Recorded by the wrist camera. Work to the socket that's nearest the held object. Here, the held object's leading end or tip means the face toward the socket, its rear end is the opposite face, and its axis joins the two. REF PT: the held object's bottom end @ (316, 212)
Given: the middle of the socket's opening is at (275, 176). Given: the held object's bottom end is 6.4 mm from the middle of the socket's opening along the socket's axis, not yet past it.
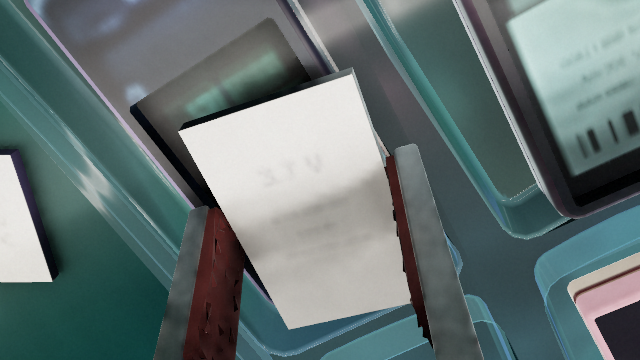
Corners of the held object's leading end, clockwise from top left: (183, 122), (352, 66), (428, 287), (290, 318)
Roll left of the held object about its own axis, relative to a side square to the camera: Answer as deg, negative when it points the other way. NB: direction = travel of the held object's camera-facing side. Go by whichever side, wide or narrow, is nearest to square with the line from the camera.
+26
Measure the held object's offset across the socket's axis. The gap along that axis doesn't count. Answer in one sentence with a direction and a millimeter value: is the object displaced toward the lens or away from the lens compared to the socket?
It is displaced 5 mm away from the lens.
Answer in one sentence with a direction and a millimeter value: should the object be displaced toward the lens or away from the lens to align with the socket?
It should be displaced 5 mm toward the lens.
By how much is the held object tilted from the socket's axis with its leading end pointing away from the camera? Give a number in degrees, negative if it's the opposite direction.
-5
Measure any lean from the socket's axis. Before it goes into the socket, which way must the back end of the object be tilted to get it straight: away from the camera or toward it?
The back end must be tilted 5° toward the camera.
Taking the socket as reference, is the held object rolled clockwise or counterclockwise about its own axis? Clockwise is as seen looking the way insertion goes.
Clockwise
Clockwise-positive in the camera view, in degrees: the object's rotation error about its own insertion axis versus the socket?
12°
